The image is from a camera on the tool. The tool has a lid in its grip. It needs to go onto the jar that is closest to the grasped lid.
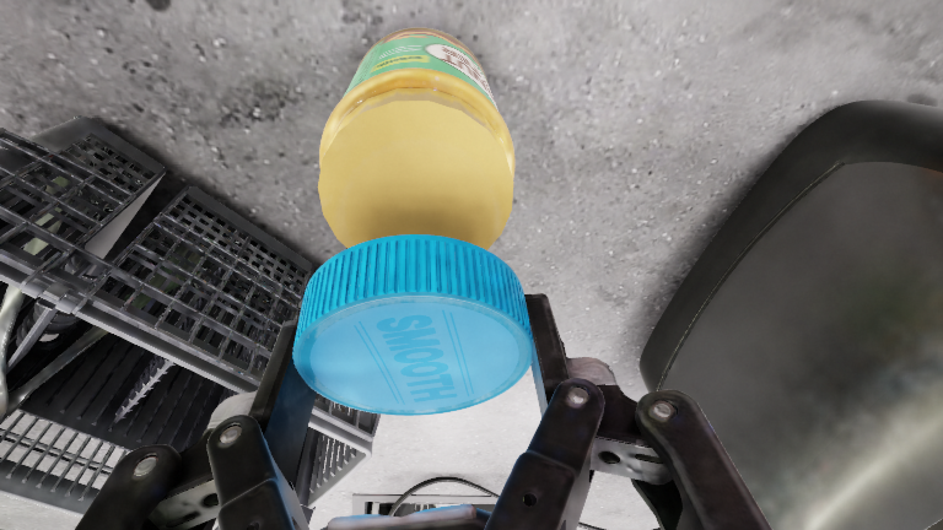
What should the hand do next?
Swing the lid's back end 13 degrees to the near side, pivoting on its leading end. Shift the lid 28 mm to the near side. Then guide it straight on.
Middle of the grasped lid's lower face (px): (417, 310)
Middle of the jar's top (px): (417, 198)
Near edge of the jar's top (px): (421, 99)
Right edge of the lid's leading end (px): (522, 311)
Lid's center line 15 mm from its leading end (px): (417, 349)
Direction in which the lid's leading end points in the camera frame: [-0.07, -0.75, 0.66]
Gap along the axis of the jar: 26 mm
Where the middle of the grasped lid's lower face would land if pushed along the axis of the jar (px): (418, 265)
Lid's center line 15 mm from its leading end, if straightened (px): (416, 342)
